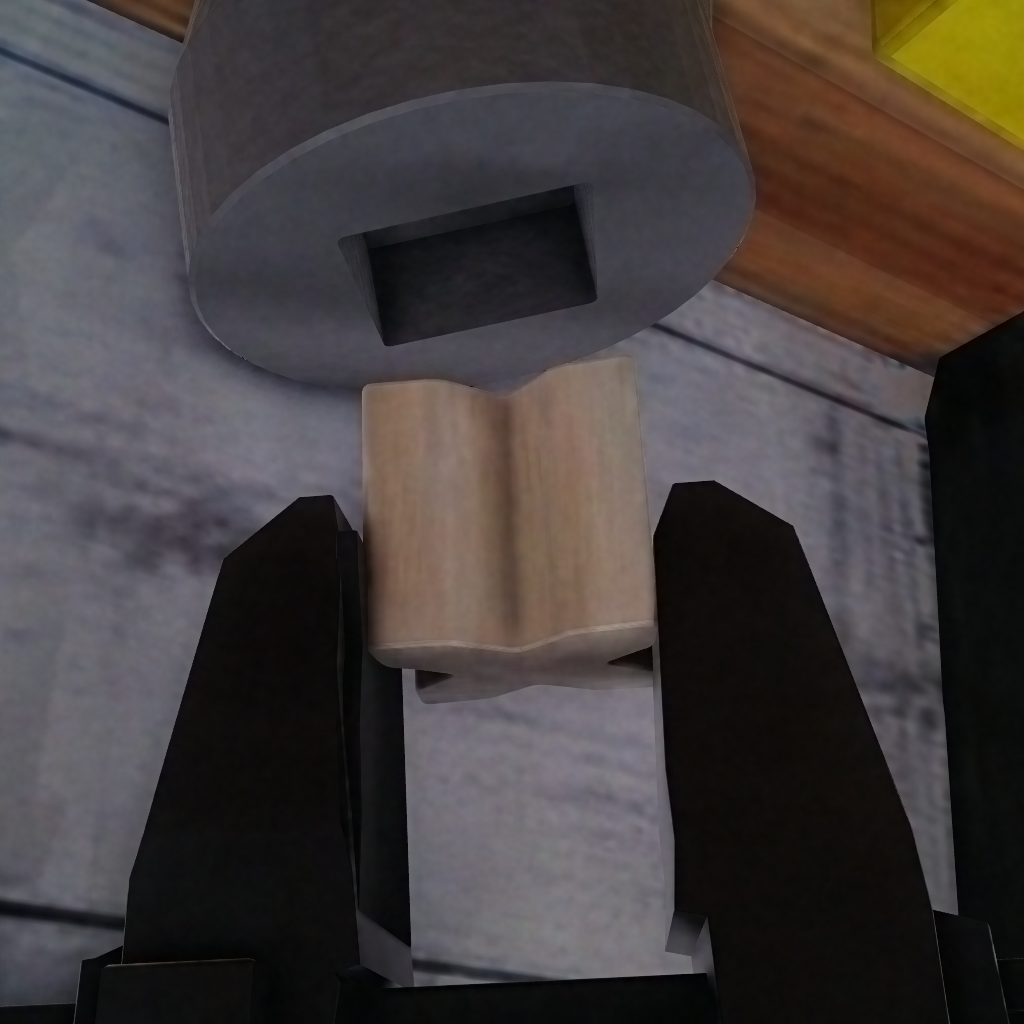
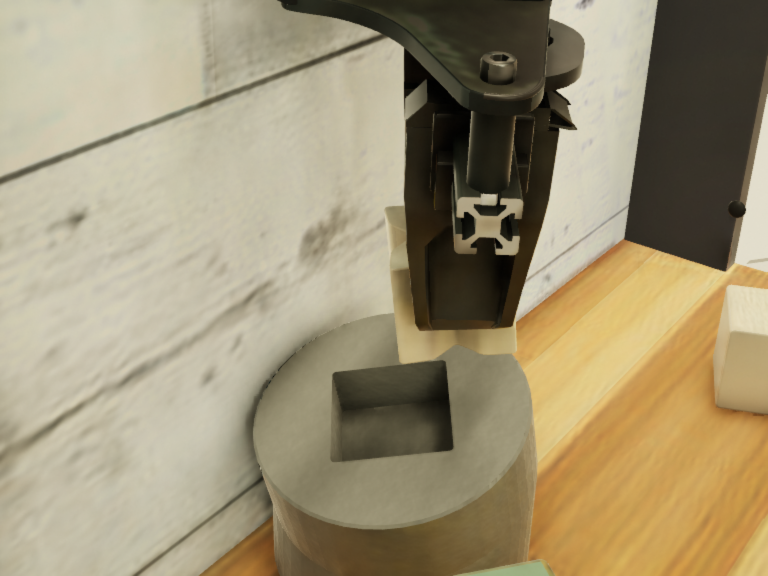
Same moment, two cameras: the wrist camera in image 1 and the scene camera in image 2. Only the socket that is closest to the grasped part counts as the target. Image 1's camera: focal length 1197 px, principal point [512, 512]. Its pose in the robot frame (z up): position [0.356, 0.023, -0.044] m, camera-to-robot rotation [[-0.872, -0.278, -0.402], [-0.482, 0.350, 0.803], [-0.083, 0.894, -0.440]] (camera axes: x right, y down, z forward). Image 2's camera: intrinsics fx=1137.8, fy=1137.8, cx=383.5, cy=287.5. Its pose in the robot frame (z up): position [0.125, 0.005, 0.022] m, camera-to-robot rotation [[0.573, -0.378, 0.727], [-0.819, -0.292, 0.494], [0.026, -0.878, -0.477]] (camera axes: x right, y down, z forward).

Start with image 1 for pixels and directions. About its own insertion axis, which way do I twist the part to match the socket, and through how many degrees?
Clockwise, through 3 degrees.
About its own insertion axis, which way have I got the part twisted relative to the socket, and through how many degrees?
Counterclockwise, through 3 degrees.
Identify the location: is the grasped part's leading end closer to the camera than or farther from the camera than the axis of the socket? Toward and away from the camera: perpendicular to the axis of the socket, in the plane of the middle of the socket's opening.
closer
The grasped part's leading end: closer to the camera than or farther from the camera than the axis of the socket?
closer
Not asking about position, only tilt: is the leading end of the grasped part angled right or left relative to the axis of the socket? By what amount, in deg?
8° right
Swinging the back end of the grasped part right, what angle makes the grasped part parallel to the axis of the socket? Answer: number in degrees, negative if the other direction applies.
8
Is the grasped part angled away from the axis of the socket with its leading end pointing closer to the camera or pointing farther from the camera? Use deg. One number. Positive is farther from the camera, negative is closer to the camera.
3
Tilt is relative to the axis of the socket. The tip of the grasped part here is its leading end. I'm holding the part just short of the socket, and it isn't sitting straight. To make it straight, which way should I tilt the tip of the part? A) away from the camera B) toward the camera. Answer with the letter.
B
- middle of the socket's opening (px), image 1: [478, 272]
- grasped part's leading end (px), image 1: [514, 423]
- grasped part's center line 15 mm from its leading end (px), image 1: [522, 570]
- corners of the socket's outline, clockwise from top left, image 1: [334, 237], [592, 181], [598, 302], [385, 347]
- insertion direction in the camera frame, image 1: [-0.19, -0.94, 0.30]
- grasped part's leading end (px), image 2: [453, 324]
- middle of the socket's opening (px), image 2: [390, 409]
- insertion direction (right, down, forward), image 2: [0.15, 0.72, 0.67]
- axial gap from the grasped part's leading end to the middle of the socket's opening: 26.6 mm
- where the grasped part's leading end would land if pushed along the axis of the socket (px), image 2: [465, 404]
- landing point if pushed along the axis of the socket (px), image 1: [466, 189]
